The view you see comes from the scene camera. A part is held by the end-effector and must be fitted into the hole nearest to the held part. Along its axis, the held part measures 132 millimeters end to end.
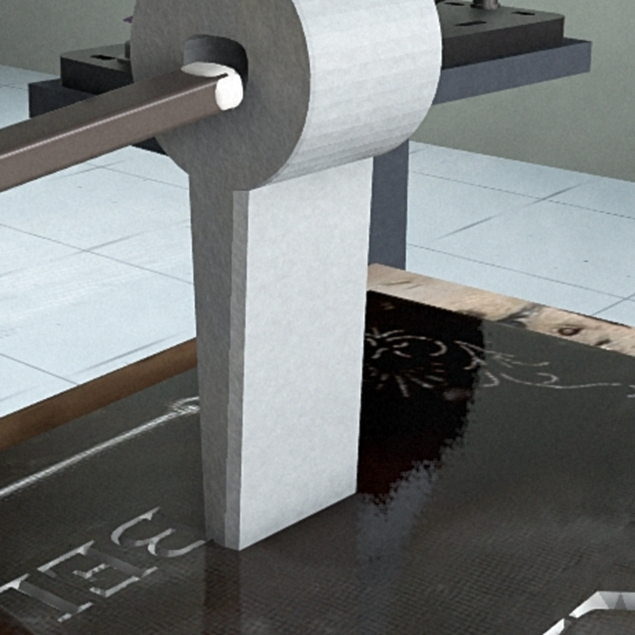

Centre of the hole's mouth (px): [215, 64]
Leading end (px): [223, 81]
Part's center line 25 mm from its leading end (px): [50, 142]
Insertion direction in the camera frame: [0.70, -0.19, 0.69]
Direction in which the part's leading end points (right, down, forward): [0.77, -0.31, 0.55]
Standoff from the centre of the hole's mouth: 0.3 cm
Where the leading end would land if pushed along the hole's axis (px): [240, 78]
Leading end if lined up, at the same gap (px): [198, 67]
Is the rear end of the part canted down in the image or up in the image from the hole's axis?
Down
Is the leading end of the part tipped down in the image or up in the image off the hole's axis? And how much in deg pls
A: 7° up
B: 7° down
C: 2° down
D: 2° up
A
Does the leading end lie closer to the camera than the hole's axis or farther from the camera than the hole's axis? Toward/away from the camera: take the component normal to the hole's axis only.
Closer
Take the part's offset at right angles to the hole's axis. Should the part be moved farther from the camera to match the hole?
Yes
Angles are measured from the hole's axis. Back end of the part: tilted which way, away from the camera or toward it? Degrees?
Away from the camera, 9°
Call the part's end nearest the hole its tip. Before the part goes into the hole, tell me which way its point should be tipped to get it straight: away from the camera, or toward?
Away
